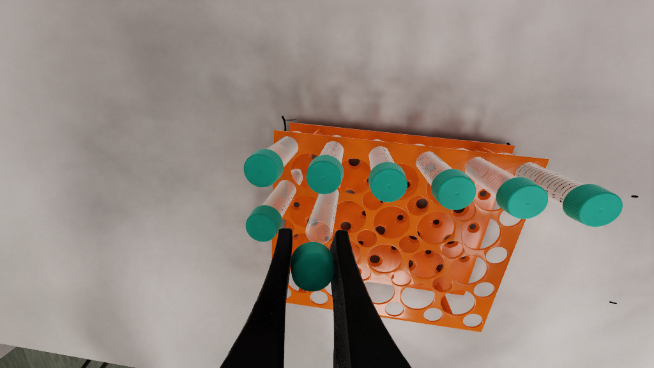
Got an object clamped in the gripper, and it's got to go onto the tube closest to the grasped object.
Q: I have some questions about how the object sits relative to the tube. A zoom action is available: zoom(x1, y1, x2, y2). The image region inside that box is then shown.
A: zoom(240, 200, 340, 300)
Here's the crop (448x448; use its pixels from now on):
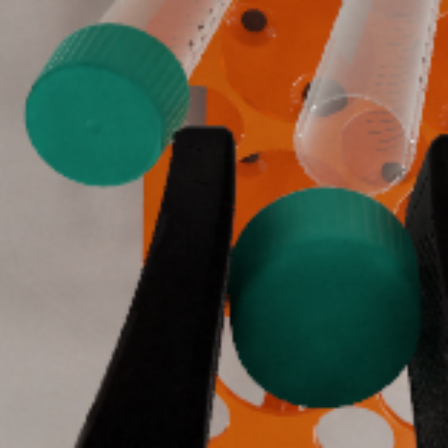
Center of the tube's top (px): (354, 144)
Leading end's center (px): (322, 274)
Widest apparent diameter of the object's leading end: 191 px
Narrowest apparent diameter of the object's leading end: 173 px
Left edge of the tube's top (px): (294, 128)
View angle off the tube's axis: 31.4°
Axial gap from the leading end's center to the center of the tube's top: 28.4 mm
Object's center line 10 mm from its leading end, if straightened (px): (307, 332)
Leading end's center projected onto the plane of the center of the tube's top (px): (356, 145)
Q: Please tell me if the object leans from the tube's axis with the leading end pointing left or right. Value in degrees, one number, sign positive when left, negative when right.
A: 9.5
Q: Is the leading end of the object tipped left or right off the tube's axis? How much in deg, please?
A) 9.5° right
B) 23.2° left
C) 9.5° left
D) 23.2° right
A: C
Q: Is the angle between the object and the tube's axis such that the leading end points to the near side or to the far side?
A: Far side
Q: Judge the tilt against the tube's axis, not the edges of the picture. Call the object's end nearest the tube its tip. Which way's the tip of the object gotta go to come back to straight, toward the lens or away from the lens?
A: Toward
